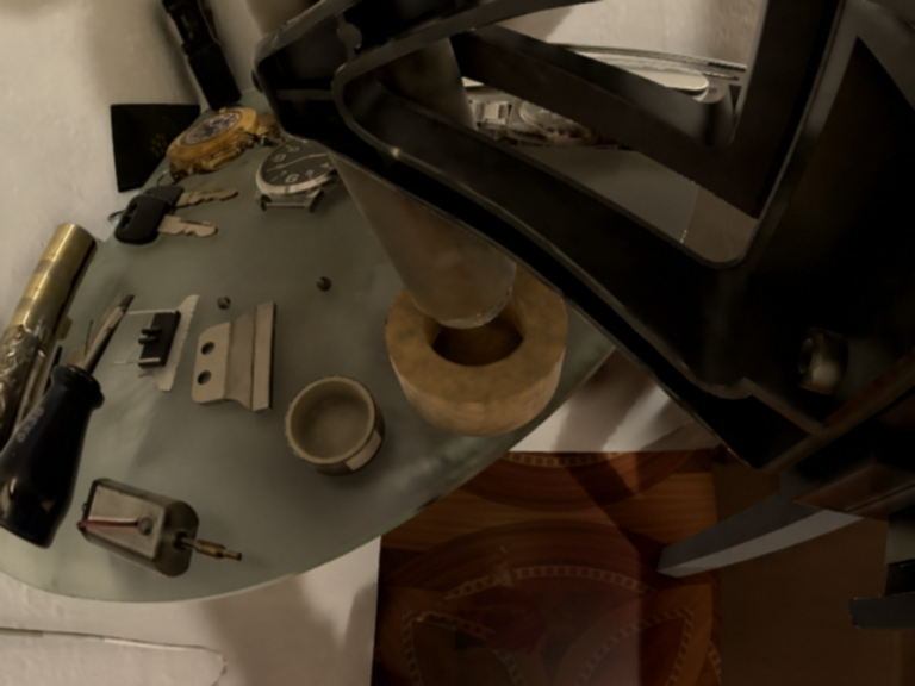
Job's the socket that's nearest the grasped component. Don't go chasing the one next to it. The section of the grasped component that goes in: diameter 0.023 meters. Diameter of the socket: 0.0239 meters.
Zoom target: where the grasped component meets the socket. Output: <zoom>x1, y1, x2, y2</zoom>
<zoom>150, 30, 650, 530</zoom>
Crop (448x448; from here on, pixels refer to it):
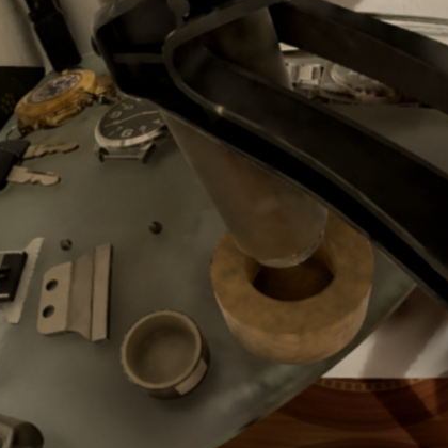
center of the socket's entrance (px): [291, 260]
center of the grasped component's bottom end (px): [285, 235]
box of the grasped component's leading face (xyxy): [248, 206, 324, 268]
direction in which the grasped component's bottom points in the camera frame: [0.27, 0.53, 0.80]
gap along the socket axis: 6.2 mm
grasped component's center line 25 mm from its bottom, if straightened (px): [276, 156]
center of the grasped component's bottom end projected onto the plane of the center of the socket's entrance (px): [287, 251]

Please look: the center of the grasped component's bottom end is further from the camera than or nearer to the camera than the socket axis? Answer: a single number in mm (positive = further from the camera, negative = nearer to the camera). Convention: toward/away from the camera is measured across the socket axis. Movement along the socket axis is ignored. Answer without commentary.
2.9

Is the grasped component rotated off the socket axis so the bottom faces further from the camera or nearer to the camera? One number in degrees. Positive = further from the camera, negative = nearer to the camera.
-1

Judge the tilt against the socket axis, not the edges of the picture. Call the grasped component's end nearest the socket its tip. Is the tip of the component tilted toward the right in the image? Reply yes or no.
yes

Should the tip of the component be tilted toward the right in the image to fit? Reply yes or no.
no
